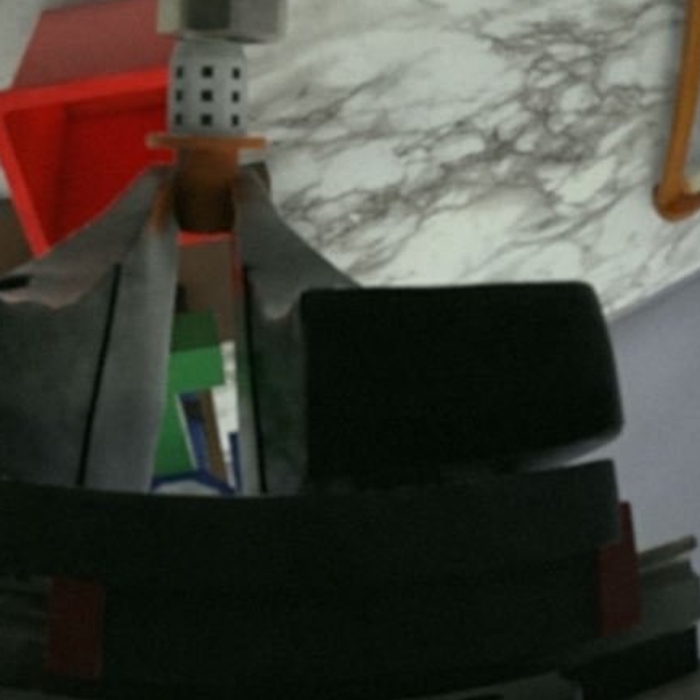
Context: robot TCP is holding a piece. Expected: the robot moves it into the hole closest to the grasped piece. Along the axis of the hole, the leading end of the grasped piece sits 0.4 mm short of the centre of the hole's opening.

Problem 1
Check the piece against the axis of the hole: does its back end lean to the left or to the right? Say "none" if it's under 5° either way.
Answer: none
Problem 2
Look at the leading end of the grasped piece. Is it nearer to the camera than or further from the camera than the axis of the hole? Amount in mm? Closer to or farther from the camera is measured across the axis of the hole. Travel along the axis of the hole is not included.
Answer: Hard to tell from this view: probably between 8.0 mm nearer and 10.0 mm further. A closer look or another angle would help.
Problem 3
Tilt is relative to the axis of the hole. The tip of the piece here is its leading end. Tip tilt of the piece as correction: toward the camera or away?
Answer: As correction, the tip should be tilted 3° toward the camera.
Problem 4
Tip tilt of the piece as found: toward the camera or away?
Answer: As found, the tip is tilted 3° away from the camera.
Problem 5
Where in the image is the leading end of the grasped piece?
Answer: (209, 43)
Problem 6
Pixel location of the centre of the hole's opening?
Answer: (222, 40)
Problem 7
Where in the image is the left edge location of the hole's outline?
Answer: (177, 38)
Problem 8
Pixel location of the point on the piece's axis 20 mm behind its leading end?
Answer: (207, 133)
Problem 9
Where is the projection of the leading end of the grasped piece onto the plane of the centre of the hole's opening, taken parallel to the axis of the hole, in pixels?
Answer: (209, 42)
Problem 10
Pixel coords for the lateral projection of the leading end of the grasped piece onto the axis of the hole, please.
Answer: (222, 42)
